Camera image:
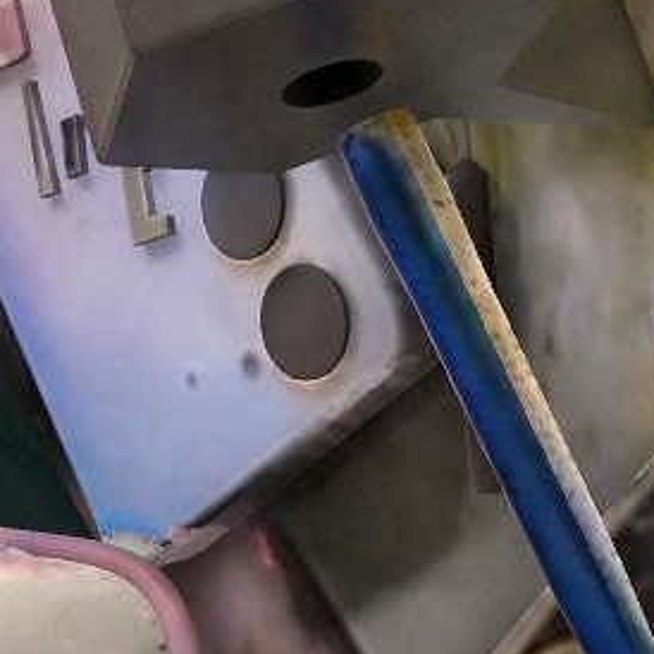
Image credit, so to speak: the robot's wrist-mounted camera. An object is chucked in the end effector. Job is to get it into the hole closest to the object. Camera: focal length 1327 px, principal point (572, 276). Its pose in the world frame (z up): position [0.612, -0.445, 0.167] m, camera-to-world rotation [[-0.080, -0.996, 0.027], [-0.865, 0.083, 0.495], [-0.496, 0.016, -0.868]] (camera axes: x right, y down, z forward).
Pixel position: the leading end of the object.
(373, 128)
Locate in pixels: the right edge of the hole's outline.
(384, 68)
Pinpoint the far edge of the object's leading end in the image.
(376, 138)
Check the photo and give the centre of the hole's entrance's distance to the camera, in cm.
12.9 cm
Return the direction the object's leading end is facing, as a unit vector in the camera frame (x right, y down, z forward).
[-0.43, -0.89, 0.10]
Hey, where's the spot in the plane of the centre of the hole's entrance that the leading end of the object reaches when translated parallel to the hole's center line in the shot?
(364, 100)
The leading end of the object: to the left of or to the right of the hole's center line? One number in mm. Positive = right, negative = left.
2
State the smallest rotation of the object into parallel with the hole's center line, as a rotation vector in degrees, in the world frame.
[-2, 6, -4]
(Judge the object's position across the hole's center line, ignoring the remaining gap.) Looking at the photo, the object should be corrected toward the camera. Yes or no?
Yes
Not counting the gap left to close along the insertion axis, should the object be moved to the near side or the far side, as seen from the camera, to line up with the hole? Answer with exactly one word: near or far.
near
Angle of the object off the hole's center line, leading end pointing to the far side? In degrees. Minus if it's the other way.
-3
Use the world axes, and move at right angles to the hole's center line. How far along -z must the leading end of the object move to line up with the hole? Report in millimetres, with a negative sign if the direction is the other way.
-7
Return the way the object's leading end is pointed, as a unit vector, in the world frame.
[0.93, 0.35, 0.11]
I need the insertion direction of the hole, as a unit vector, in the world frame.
[0.96, 0.29, 0.00]
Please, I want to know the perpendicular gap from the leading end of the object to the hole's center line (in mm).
7 mm
